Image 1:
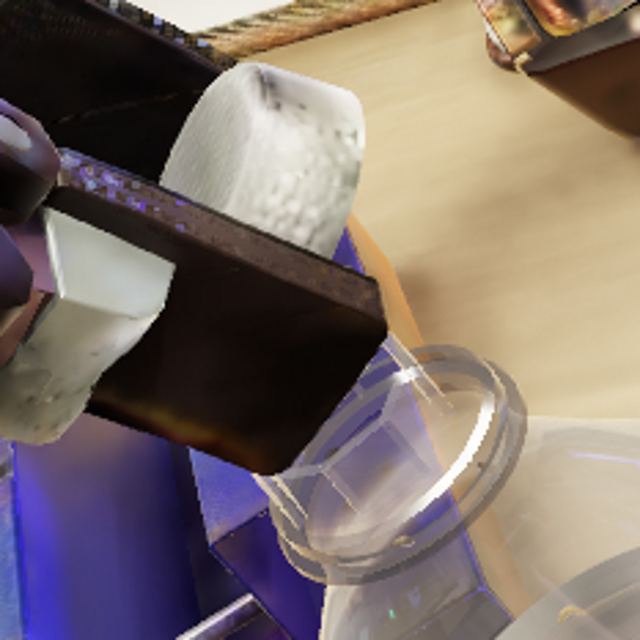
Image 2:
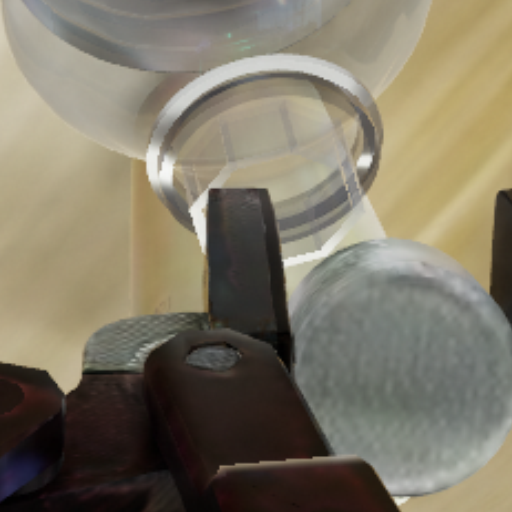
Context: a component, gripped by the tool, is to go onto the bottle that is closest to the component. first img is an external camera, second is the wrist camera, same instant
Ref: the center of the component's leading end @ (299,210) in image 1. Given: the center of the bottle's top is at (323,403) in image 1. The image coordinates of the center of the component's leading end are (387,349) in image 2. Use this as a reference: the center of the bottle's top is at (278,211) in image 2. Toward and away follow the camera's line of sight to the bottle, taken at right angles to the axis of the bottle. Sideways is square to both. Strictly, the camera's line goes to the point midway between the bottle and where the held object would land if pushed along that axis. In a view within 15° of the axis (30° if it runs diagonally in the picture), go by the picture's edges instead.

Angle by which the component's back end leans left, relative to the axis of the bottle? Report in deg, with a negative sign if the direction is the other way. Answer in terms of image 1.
29
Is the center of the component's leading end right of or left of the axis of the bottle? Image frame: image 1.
right
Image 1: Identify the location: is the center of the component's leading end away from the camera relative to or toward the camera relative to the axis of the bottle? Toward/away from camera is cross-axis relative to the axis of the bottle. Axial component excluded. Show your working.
Image 1: leading end at (299,210), bottle at (323,403)
Image 2: leading end at (387,349), bottle at (278,211)
Let g be the gap along the axis, d the offset away from image 1's camera, and s the offset to the right in image 1
s ≈ 10.4 mm
In image 1 it looks 16.6 mm out along the axis: 0.85 g + 0.53 d - 0.01 s = 16.6
In image 2 it looks 8.2 mm across the axis (right is positive): 1.0 d + 0.01 s = 8.2
Solving: g = 14.6 mm, d = 8.1 mm
So: away
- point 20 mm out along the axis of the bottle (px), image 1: (211,268)
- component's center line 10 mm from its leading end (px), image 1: (211,178)
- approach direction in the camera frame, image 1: [0.51, 0.70, 0.51]
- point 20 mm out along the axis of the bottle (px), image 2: (313,350)
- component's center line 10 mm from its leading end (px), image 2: (407,387)
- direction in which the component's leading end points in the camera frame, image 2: [-0.08, -0.11, 0.99]
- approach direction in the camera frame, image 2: [-0.14, -0.58, 0.81]
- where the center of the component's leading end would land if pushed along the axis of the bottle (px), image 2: (357,250)
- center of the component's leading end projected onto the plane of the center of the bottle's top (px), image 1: (376,308)
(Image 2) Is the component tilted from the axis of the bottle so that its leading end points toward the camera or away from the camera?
away
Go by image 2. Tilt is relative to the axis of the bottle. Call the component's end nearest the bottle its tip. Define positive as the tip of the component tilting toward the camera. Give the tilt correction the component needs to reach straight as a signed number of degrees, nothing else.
29
